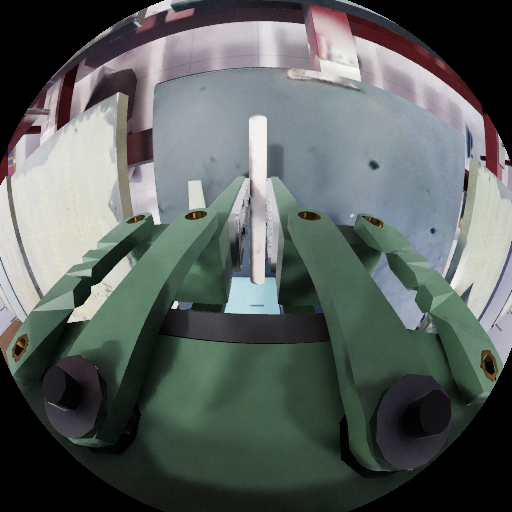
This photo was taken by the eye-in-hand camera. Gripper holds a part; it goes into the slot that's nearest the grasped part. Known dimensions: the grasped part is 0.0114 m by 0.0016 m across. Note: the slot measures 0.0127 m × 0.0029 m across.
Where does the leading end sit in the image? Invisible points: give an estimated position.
[257, 284]
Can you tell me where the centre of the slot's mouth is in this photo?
[256, 305]
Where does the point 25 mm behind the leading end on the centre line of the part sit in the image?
[257, 256]
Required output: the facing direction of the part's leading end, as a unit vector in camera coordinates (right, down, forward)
[0.00, 0.90, 0.43]
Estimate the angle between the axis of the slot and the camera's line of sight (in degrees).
50
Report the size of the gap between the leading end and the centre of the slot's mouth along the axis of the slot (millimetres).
25.2
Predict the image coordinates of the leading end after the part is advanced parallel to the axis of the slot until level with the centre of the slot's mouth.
[257, 308]
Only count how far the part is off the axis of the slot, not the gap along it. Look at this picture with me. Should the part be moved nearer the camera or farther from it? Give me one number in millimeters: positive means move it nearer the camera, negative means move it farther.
-3.4 mm
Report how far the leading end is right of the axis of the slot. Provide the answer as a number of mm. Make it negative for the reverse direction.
+0.6
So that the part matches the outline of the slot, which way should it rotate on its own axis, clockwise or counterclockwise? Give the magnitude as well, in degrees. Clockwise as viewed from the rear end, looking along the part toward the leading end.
Hard to tell from this view: probably between 15° clockwise and 14° counterclockwise. A closer look or another angle would help.
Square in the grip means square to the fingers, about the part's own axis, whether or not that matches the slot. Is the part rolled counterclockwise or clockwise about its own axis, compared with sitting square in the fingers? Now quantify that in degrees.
Unclear from this view: somewhere between 25° clockwise and 4° counterclockwise. A closer look or another angle would help.
